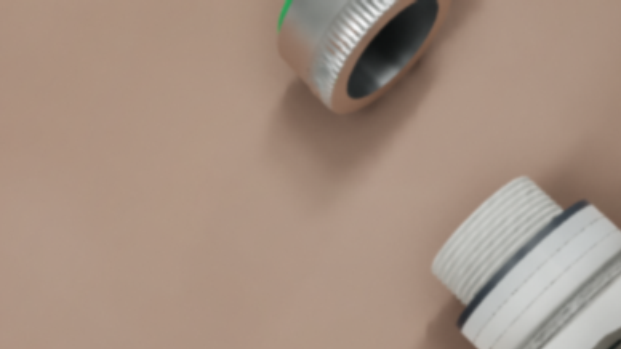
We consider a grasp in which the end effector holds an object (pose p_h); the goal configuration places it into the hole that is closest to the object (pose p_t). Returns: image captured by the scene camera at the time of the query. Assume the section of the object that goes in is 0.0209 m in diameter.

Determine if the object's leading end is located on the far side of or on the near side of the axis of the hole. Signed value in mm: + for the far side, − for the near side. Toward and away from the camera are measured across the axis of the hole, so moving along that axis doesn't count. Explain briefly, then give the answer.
Leading end at (478, 224), hole at (392, 49)
Gap along the axis ≈ 32.4 mm
Pushed straight in, it lands at (336, 92)
Its miss has a component of 13.1 px to the near side
Scale that way ≈ 2.04 px/mm
Offset = 13.1 / 2.04 = 6.4 mm
Answer: -6.4
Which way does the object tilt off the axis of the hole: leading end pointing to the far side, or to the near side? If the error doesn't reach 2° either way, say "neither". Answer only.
neither
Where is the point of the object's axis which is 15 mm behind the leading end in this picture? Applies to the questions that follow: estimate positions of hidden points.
(548, 291)
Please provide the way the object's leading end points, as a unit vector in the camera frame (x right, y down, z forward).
[-0.65, -0.70, 0.29]
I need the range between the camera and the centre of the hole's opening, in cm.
19.3 cm
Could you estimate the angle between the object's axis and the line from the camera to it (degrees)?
80
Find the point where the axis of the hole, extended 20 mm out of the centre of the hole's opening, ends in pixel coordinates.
(478, 126)
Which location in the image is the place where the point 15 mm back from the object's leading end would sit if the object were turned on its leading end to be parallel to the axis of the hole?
(549, 290)
